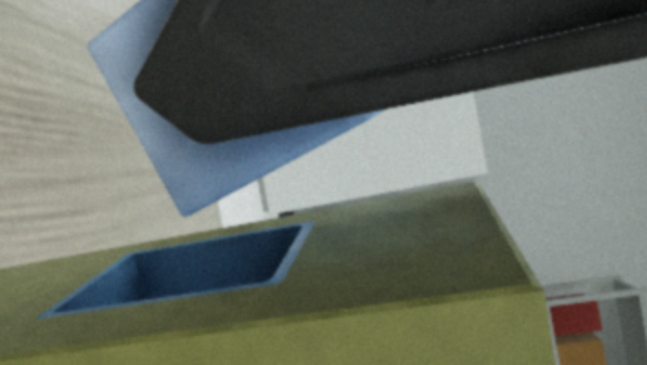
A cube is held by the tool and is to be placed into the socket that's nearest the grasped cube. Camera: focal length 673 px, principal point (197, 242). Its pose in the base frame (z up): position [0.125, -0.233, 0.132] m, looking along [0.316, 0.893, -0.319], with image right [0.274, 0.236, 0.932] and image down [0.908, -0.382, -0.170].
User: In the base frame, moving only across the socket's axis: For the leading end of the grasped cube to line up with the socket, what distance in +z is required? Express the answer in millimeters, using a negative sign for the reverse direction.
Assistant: -19
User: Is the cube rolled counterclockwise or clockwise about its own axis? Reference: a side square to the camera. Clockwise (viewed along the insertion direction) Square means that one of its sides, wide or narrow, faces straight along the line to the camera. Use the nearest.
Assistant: Clockwise
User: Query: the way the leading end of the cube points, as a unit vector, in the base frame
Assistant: [0.95, -0.17, 0.27]
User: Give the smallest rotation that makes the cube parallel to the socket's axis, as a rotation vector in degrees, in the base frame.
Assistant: [2, 16, 2]
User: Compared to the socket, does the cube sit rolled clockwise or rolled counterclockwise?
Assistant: Clockwise
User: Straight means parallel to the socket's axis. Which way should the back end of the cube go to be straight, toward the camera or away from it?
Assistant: Toward the camera, by 5.6°.
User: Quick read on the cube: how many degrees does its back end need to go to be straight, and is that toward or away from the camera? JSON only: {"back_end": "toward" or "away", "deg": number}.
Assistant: {"back_end": "toward", "deg": 5.6}
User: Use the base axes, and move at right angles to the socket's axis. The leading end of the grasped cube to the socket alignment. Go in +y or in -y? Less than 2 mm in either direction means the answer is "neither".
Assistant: -y
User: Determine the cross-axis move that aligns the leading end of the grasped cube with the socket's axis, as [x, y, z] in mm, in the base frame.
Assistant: [-1.1, -7.3, -19.1]
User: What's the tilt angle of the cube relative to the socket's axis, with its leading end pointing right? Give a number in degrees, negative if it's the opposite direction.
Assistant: 14.9
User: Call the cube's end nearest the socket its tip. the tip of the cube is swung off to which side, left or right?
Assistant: right
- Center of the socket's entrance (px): (188, 265)
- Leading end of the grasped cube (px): (302, 154)
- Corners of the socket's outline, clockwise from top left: (46, 315), (132, 254), (305, 223), (270, 281)
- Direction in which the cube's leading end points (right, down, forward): [0.48, 0.88, 0.06]
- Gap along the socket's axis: 12 mm
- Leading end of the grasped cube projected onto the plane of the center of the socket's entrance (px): (318, 231)
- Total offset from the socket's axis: 20 mm
